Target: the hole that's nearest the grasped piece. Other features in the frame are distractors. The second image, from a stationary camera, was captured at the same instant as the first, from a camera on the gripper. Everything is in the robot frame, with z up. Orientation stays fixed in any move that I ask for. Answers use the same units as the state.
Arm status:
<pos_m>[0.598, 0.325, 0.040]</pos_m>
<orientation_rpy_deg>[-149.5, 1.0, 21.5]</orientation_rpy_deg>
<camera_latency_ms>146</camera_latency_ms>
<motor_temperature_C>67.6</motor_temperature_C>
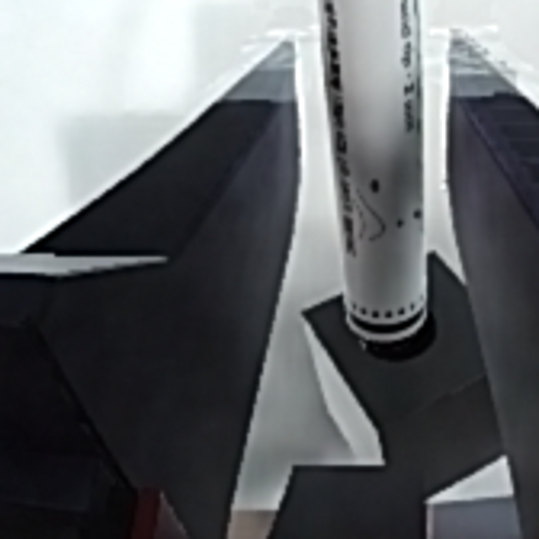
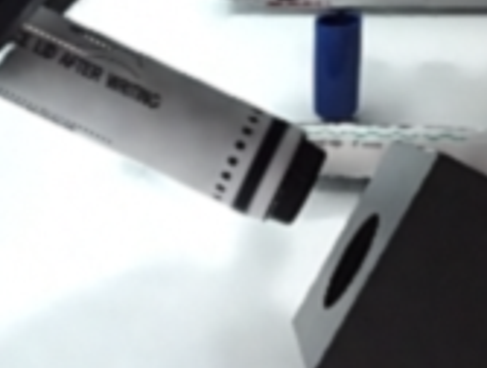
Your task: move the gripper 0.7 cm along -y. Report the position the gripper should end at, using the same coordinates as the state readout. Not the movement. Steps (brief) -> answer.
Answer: Now at [0.598, 0.325, 0.040]
Move by [0.000, -0.007, 0.000]
x: 0.598 + 0.000 = 0.598
y: 0.325 - 0.007 = 0.318
z: 0.040 + 0.000 = 0.040
Answer: [0.598, 0.318, 0.040]
